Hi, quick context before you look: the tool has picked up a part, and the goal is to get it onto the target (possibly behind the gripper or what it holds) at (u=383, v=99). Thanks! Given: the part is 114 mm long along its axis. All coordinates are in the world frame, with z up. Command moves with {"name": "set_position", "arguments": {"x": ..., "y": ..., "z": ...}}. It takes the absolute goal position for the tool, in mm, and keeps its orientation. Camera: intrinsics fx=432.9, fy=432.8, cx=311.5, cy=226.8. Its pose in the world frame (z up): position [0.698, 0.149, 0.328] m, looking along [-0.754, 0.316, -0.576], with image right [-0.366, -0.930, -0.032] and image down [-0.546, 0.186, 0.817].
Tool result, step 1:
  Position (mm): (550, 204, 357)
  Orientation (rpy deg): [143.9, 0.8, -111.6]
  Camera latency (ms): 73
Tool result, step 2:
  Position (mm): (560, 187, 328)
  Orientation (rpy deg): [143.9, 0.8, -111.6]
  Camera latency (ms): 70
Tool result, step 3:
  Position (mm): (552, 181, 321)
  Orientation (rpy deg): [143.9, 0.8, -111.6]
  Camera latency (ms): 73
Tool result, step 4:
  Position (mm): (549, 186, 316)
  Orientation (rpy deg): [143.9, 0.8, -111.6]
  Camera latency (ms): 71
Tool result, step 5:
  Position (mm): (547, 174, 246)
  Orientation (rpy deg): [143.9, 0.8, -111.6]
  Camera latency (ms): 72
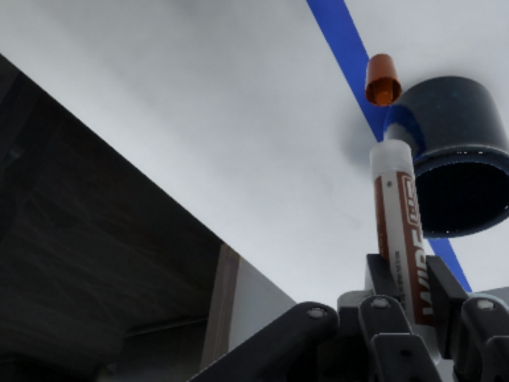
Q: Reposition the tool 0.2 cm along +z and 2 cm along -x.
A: {"name": "set_position", "arguments": {"x": 527, "y": 174, "z": 248}}
